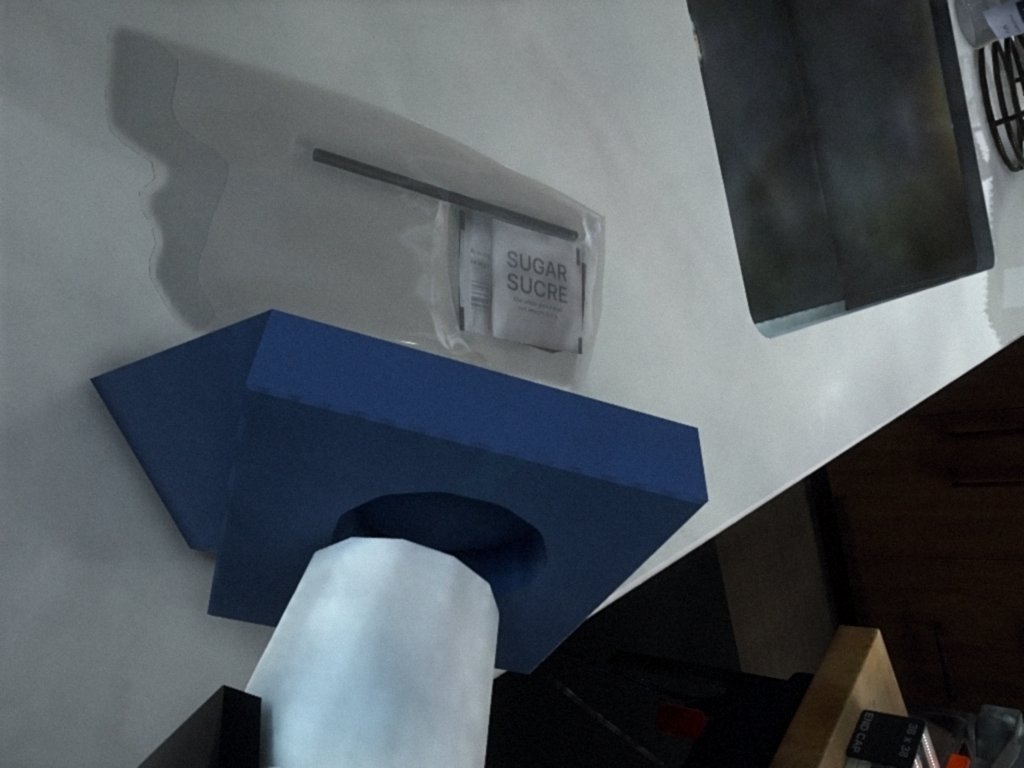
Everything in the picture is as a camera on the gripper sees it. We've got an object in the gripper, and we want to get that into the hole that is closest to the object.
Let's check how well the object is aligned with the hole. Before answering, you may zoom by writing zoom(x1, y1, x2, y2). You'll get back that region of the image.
zoom(180, 318, 630, 768)
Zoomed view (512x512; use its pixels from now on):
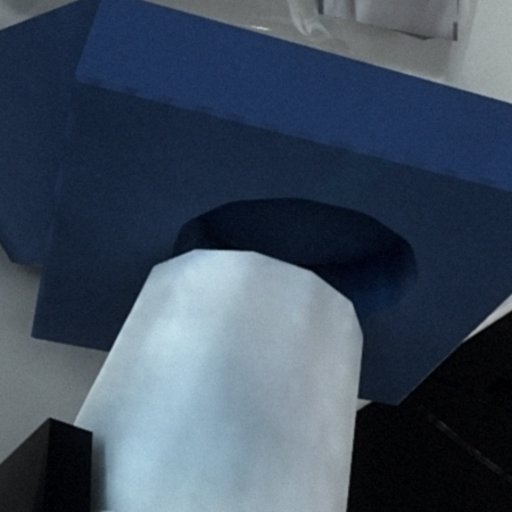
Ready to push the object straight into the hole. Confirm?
Not yet. Swing the object's tail end 7° to the right and 2° away from the viewer, pivoting on its leading end. Shift the object 5.8 mm to the right and 10.6 mm toward the viewer. Then slide it straight in.
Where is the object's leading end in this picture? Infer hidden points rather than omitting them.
[254, 309]
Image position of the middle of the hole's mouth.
[295, 266]
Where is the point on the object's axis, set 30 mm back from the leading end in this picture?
[202, 494]
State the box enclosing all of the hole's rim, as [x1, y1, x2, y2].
[171, 197, 418, 322]
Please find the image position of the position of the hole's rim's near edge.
[307, 198]
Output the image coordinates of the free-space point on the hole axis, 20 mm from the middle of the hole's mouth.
[281, 388]
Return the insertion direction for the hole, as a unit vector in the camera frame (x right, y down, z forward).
[0.04, -0.75, 0.66]
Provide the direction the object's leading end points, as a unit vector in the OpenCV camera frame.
[0.15, -0.70, 0.70]
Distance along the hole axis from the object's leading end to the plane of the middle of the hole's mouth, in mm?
3.0 mm
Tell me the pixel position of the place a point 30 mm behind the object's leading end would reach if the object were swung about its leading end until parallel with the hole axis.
[226, 500]
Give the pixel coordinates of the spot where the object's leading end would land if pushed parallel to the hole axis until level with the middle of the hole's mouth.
[256, 293]
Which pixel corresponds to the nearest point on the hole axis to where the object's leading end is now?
[293, 283]
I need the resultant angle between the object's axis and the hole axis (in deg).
7°
